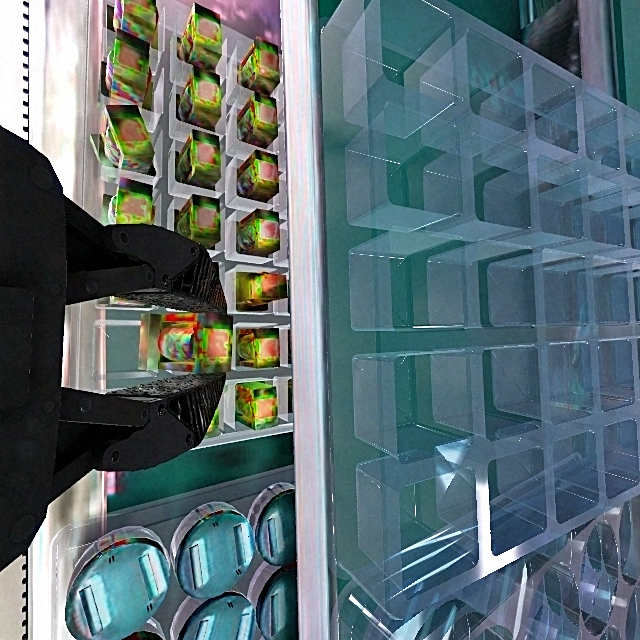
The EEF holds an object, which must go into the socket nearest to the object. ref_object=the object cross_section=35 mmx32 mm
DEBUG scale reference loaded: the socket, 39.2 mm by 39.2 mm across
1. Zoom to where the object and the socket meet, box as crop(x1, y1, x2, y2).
crop(20, 220, 250, 450)
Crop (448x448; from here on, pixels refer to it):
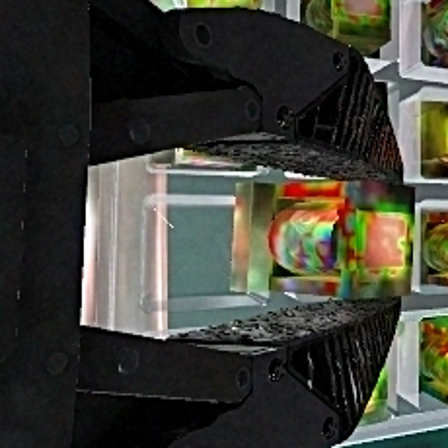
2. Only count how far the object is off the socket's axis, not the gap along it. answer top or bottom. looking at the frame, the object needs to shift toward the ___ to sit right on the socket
bottom
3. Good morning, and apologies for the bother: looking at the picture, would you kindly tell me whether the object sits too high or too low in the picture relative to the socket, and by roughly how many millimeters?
Too high, by 5.5 mm
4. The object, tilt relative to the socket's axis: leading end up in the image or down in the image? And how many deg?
1 deg up
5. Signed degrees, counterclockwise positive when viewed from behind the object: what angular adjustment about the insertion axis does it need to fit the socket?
+2
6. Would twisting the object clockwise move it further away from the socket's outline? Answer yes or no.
Yes
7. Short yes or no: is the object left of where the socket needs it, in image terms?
No
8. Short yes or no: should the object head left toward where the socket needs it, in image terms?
Yes
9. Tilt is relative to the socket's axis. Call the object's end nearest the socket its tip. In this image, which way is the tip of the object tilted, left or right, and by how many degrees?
Left, 22 degrees
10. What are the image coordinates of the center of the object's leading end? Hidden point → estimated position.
x=278, y=237
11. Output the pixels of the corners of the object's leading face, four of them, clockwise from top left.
x=233, y=193, x=322, y=200, x=318, y=276, x=228, y=279
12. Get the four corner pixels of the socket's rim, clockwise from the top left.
x=142, y=193, x=272, y=196, x=270, y=306, x=138, y=314
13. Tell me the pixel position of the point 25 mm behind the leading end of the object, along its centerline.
x=326, y=238
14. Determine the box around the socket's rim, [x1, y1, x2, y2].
[138, 193, 272, 314]
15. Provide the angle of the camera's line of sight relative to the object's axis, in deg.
32
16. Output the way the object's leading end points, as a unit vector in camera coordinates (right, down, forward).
[-0.84, 0.02, 0.55]
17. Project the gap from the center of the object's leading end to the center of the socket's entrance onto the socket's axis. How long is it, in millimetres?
Unclear from nearly end-on: probably 11 to 40 mm. A look from the side would settle it.
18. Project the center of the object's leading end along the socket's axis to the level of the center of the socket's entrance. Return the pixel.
x=259, y=236
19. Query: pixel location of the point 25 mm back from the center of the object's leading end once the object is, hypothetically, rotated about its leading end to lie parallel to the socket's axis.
x=294, y=237
